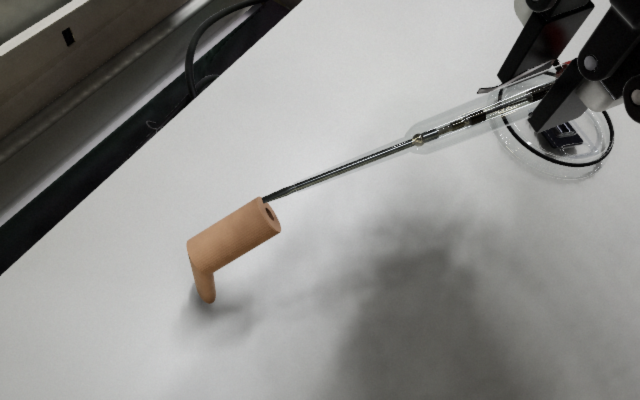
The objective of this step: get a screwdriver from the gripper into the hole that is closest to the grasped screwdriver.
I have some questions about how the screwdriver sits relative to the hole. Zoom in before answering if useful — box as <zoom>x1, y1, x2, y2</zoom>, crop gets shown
<zoom>210, 110, 350, 250</zoom>
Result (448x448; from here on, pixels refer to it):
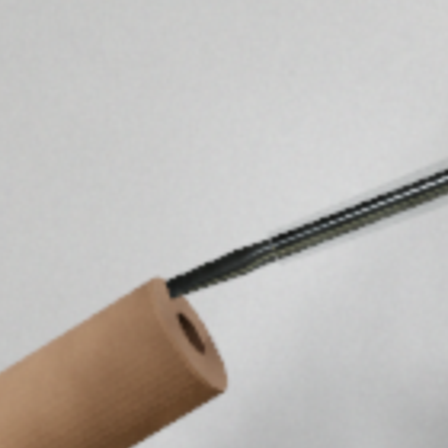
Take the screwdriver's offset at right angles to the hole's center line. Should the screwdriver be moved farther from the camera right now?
Yes
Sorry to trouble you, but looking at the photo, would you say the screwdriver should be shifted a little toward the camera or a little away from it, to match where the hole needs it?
away
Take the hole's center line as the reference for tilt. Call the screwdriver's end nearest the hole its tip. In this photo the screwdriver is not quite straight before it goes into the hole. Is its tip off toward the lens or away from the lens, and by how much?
Toward the lens, 11°
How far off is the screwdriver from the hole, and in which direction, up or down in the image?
6.0 mm up
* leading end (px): (168, 290)
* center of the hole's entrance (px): (191, 333)
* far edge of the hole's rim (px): (196, 329)
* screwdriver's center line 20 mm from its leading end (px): (322, 230)
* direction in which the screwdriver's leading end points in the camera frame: [-0.93, 0.37, -0.06]
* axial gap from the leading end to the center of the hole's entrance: 0.15 cm
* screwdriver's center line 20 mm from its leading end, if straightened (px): (308, 204)
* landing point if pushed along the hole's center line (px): (157, 297)
